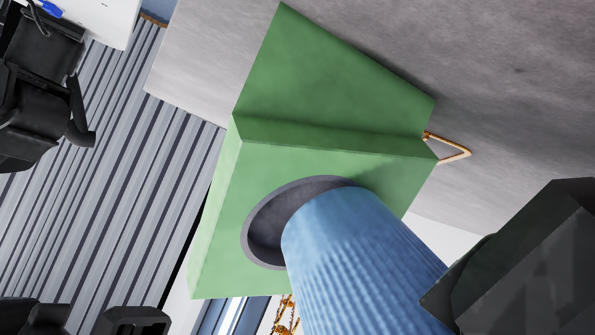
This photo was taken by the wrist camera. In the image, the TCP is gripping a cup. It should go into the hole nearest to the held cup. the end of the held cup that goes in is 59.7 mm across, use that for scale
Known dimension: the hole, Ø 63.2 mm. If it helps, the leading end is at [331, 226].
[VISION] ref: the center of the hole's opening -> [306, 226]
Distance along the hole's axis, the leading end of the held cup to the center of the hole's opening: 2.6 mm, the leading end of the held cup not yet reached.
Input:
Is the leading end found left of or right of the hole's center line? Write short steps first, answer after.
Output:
Leading end at [331, 226], hole at [306, 226]
Gap along the axis ≈ 2.6 mm
Pushed straight in, it lands at [329, 223]
Its miss has a component of 22.2 px right
Scale that way ≈ 1.91 px/mm
Offset = 22.2 / 1.91 = 11.6 mm
Answer: right
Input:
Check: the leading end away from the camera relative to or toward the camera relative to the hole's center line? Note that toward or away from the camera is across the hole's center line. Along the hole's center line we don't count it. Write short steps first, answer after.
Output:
Leading end at [331, 226], hole at [306, 226]
Gap along the axis ≈ 2.6 mm
Pushed straight in, it lands at [329, 223]
Its miss has a component of 6.3 px away from the camera
Scale that way ≈ 1.19 px/mm
Offset = 6.3 / 1.19 = 5.3 mm
Answer: away
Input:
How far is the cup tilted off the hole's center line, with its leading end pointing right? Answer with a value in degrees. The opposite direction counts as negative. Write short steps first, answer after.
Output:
Leading end at [331, 226]
50 mm back along its center line: [376, 306]
If it were straight, that would be at [371, 308]
The difference has a component of 6.4 px right
At about 2.25 px/mm, that's 6.4 / 2.25 = 2.8 mm
Its tail end leans asin(2.8 / 50) = 3° that way, so its leading end points left
Answer: -3
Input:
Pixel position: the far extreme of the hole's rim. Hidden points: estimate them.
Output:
[322, 258]
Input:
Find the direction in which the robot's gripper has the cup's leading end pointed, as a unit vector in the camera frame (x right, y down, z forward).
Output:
[-0.35, -0.61, 0.71]
